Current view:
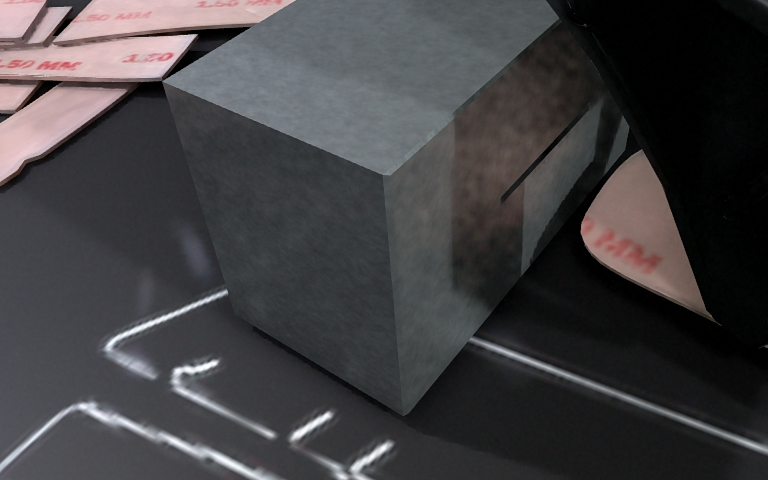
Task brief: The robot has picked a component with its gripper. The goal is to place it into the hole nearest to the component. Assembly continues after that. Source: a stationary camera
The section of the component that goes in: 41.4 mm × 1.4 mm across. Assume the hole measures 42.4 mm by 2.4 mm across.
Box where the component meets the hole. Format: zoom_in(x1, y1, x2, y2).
zoom_in(480, 40, 720, 280)
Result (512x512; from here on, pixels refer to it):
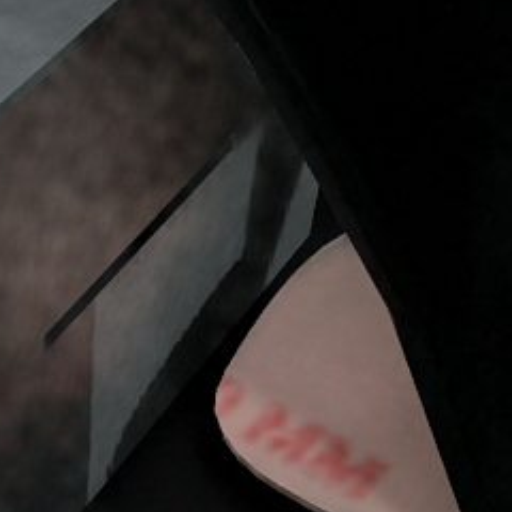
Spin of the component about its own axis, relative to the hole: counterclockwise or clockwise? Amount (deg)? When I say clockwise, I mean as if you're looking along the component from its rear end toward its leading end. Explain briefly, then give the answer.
Across its leading end, its midline runs from (204, 401) to (308, 249)
Matched to the hole, that would run from (204, 383) to (307, 268)
So it's rolled about 14° counterclockwise
=> Counterclockwise, 14°
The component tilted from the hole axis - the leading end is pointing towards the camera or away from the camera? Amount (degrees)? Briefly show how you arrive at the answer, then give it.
If it were straight, the component would be seen about 75° from end-on
It's seen about 72° from end-on
Its rear end leans 75 - 72 = 3° towards the camera, so its leading end points away from the camera
=> Away, 3°
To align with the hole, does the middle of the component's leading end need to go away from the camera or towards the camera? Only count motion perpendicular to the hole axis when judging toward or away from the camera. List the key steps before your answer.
Leading end at (257, 323), hole at (144, 236)
Gap along the axis ≈ 8.9 mm
Pushed straight in, it lands at (187, 297)
Its miss has a component of 62.8 px away from the camera
Scale that way ≈ 2.78 px/mm
Offset = 62.8 / 2.78 = 22.6 mm
=> Towards
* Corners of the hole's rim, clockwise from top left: (234, 132), (232, 149), (42, 354), (43, 336)
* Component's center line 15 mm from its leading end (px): (380, 367)
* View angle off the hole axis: 71°
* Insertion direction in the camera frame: [-0.80, -0.38, 0.47]
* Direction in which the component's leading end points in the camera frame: [-0.77, -0.36, 0.53]
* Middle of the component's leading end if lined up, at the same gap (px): (221, 263)
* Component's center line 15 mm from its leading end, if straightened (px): (381, 369)
